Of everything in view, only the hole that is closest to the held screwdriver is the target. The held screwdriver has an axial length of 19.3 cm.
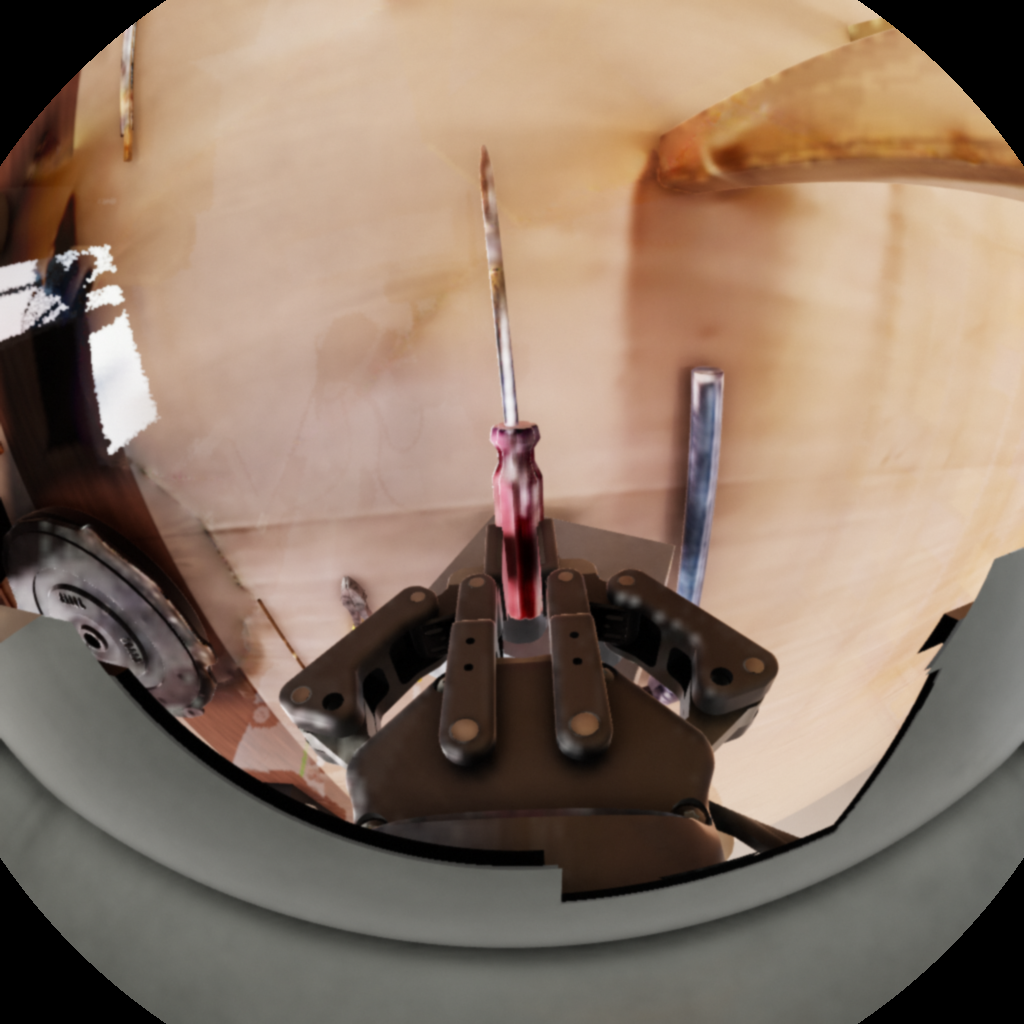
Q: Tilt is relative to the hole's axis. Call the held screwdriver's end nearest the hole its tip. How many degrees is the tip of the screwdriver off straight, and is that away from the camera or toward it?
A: 11.0°, toward the camera
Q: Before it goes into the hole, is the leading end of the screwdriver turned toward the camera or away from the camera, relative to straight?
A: toward
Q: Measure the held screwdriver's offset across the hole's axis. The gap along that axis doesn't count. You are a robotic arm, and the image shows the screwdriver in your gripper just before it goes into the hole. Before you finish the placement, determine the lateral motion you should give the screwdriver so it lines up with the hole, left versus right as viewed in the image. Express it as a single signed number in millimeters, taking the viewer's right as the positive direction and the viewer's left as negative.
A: -1.9 mm
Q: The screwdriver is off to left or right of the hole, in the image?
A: Right
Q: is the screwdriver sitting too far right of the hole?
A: yes
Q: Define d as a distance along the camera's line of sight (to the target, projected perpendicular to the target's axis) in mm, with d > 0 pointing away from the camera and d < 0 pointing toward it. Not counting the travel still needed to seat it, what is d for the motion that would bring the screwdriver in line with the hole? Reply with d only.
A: -5.3
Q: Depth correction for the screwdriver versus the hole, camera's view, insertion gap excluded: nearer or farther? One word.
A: nearer
